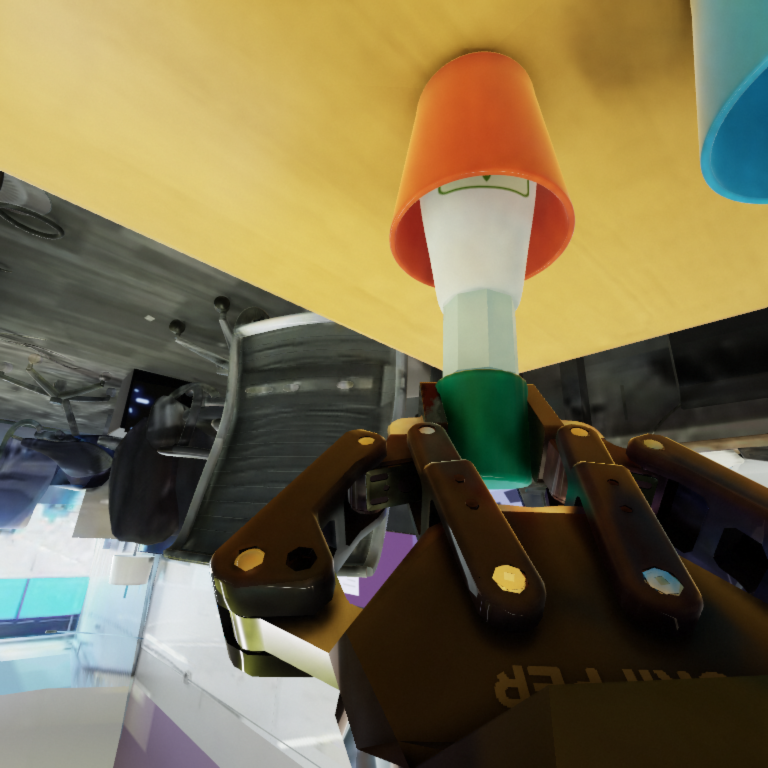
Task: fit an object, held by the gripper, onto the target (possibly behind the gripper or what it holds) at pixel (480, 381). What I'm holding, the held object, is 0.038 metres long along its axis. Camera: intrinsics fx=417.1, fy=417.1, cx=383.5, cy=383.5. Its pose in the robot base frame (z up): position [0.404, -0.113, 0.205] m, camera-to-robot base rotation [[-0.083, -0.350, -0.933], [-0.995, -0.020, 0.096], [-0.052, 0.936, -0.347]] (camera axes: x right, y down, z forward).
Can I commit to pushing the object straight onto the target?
Yes. It's lined up and straight, so slide it straight on.

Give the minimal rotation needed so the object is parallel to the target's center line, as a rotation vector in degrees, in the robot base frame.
[0, 1, 0]

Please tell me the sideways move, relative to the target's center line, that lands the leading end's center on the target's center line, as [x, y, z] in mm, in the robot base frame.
[0.6, -0.3, 0.0]

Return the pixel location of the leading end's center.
[479, 384]

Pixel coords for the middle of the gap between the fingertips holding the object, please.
[473, 404]

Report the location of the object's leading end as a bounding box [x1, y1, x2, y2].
[435, 367, 526, 397]

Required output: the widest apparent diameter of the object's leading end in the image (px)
92 px

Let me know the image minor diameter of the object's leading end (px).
30 px

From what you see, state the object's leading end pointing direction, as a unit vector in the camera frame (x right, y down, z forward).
[0.05, -0.94, 0.34]

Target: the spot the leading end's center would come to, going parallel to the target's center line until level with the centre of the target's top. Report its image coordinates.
[479, 382]

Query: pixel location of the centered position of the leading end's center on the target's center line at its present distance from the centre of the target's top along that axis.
[480, 383]

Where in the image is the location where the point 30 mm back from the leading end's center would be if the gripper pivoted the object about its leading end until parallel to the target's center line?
[482, 461]
